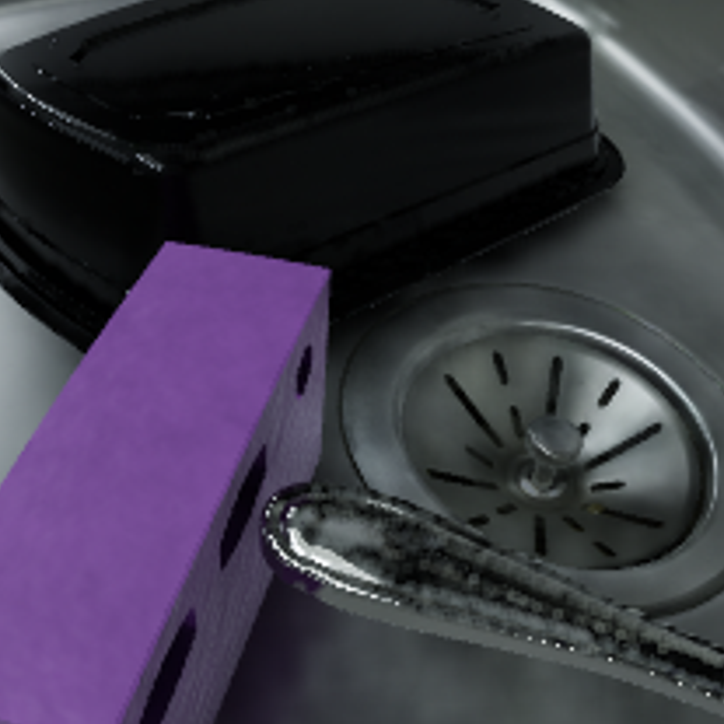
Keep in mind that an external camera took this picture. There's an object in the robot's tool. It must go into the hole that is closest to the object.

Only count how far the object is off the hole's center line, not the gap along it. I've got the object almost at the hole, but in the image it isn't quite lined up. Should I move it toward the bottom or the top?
top
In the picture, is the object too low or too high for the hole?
It's too low in the picture.
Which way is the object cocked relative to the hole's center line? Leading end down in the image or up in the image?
up
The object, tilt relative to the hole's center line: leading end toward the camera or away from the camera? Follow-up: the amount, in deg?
away, 1°
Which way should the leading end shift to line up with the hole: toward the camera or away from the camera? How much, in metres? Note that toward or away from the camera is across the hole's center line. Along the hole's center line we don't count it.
Can't tell exactly from this view: probably between 0.0050 m toward and 0.0060 m away. A closer look or another angle would help.
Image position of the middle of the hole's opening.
(244, 505)
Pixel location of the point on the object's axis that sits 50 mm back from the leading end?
(562, 620)
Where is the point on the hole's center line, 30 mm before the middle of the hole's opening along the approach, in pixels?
(426, 554)
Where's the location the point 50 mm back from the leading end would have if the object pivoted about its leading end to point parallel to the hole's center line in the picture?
(566, 602)
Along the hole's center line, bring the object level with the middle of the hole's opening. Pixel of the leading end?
(243, 511)
